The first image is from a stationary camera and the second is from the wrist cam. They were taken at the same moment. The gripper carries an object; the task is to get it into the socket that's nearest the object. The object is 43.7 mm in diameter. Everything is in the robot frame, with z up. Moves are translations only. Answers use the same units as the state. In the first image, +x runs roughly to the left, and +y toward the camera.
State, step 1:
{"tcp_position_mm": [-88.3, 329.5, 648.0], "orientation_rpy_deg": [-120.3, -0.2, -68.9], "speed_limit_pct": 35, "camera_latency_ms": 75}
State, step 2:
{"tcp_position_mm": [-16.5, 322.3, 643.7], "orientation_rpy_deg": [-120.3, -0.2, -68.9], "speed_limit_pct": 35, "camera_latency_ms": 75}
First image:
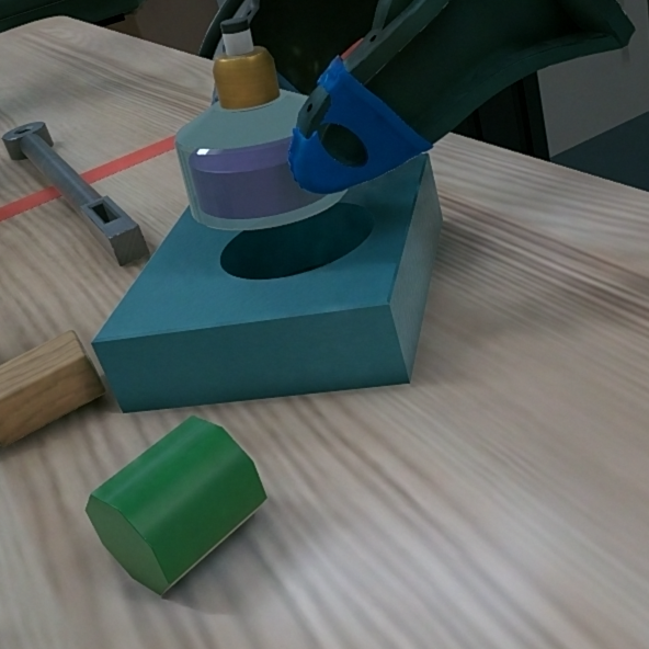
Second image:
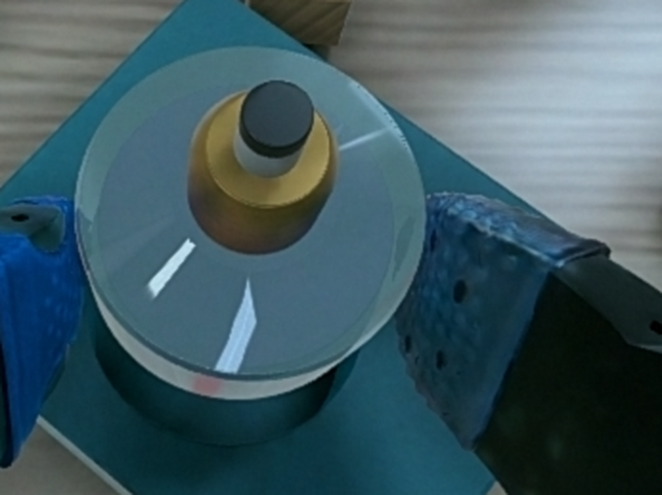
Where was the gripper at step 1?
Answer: [-88.3, 329.5, 648.0]
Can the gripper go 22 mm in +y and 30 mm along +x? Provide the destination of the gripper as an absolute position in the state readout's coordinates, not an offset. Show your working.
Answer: Now at [-16.5, 322.3, 643.7]
Move by [30.0, 22.0, 0.0]
x: -16.5 + 30.0 = 13.5
y: 322.3 + 22.0 = 344.3
z: 643.7 + 0.0 = 643.7
Answer: [13.5, 344.3, 643.7]
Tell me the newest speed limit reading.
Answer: 35%
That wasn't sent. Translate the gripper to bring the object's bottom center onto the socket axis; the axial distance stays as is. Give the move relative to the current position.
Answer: [-3.7, -1.0, 0.0]
